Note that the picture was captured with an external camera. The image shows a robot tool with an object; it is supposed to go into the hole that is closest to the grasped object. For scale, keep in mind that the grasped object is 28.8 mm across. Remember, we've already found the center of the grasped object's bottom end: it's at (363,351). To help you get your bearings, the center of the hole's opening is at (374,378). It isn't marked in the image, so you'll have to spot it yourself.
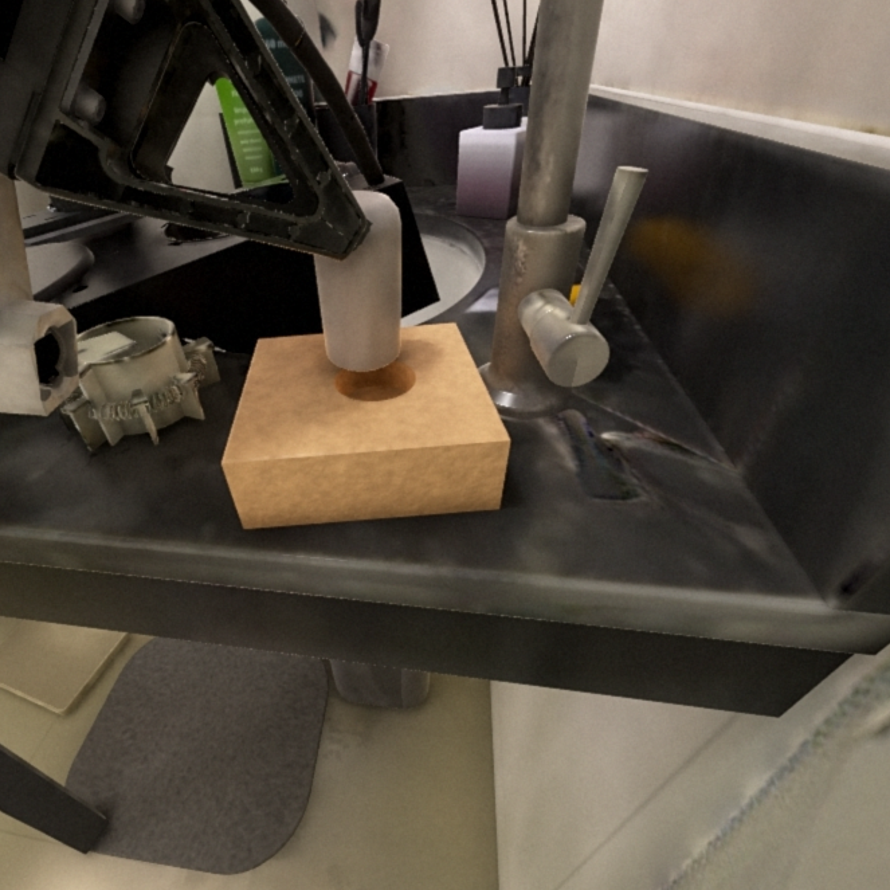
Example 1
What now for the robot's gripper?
Swing the object's top 6 deg to the far side, pivoting on its lower end. Move the object 3.6 mm right and 16.7 mm to the near side. Then guide it straight in.
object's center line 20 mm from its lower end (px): (360,303)
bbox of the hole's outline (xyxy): [334, 359, 416, 401]
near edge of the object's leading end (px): (364,373)
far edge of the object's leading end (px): (362,332)
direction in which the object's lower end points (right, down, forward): [0.06, 0.70, 0.71]
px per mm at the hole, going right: 2.7
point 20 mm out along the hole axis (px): (371,327)
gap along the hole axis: 2.7 mm
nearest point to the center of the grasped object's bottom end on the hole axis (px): (374,372)
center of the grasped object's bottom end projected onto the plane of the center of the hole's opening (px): (364,357)
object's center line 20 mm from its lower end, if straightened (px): (359,301)
